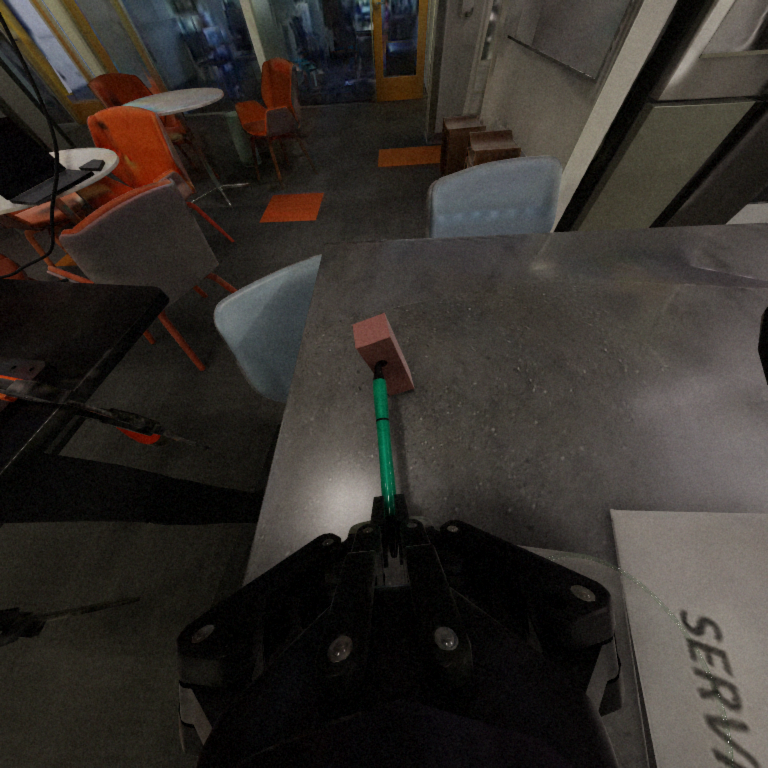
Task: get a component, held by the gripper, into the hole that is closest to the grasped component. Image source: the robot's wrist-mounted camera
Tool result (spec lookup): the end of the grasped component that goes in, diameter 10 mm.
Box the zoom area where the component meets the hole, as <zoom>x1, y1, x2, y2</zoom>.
<zoom>340, 320, 440, 420</zoom>
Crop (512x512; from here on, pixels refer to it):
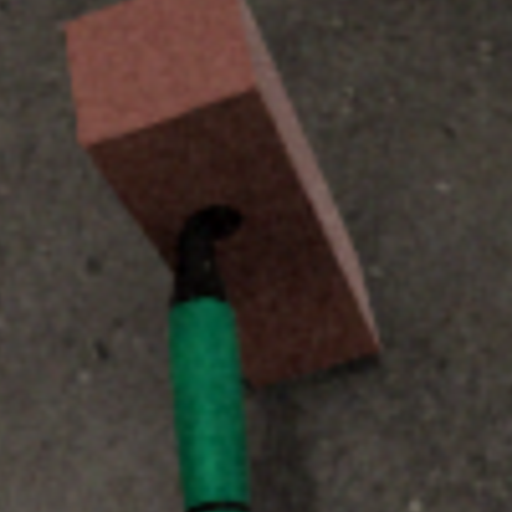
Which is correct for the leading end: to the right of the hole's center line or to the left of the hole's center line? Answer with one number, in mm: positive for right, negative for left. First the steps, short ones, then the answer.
Leading end at [193, 232], hole at [213, 224]
Gap along the axis ≈ 0.6 mm
Pushed straight in, it lands at [193, 229]
Its miss has a component of 20.7 px left
Scale that way ≈ 5.64 px/mm
Offset = 20.7 / 5.64 = 3.7 mm
=> -3.7
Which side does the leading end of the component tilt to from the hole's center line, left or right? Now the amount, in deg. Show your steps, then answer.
Leading end at [193, 232]
30 mm back along its center line: [206, 381]
If it were straight, that would be at [220, 379]
The difference has a component of 14.0 px left
At about 6.07 px/mm, that's 14.0 / 6.07 = 2.3 mm
Its back end leans asin(2.3 / 30) = 4° that way, so its leading end points right
=> 4° right
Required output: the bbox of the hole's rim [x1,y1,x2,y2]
[183, 205, 243, 241]
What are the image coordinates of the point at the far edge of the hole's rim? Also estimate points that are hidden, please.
[216, 241]
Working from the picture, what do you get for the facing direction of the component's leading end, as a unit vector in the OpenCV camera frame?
[-0.08, -0.86, 0.50]
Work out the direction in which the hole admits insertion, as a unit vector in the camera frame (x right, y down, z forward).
[-0.16, -0.85, 0.50]
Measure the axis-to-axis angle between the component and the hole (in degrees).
4
